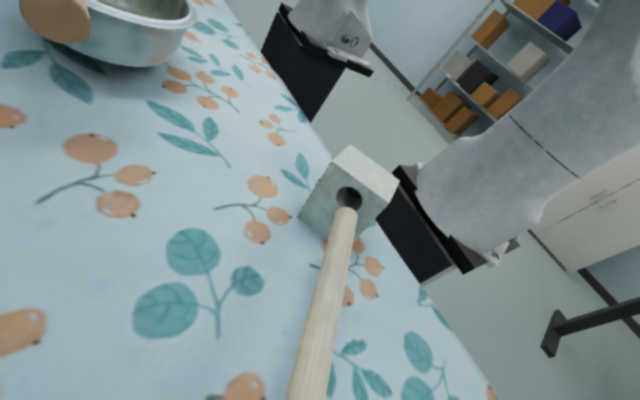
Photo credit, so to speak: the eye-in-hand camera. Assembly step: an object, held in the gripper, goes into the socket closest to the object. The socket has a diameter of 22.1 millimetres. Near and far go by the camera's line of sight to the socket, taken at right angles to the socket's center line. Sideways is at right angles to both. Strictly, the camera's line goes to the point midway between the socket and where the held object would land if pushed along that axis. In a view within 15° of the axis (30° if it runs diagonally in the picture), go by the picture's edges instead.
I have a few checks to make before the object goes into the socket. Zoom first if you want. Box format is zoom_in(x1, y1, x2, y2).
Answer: zoom_in(260, 180, 400, 320)
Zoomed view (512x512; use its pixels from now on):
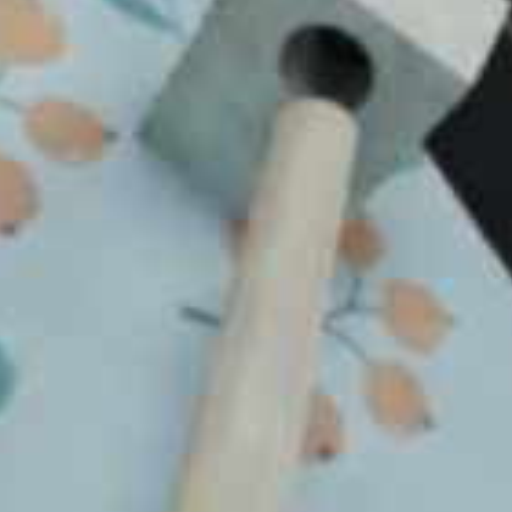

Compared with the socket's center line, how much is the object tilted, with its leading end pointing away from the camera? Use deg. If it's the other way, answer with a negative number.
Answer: -1

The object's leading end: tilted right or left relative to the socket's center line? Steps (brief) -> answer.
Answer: Leading end at (316, 127)
50 mm back along its center line: (274, 314)
If it were straight, that would be at (215, 272)
The difference has a component of 73.3 px right
At about 5.96 px/mm, that's 73.3 / 5.96 = 12.3 mm
Its rear end leans asin(12.3 / 50) = 14° that way, so its leading end points left
Answer: left

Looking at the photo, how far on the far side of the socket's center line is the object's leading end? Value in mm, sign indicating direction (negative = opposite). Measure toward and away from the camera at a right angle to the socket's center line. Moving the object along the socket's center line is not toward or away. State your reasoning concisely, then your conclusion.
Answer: Leading end at (316, 127), socket at (325, 70)
Gap along the axis ≈ 13.8 mm
Pushed straight in, it lands at (338, 97)
Its miss has a component of 13.8 px away from the camera
Scale that way ≈ 3.8 px/mm
Offset = 13.8 / 3.8 = 3.6 mm
Answer: 3.6
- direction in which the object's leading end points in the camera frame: [0.22, -0.59, 0.78]
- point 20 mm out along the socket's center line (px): (291, 114)
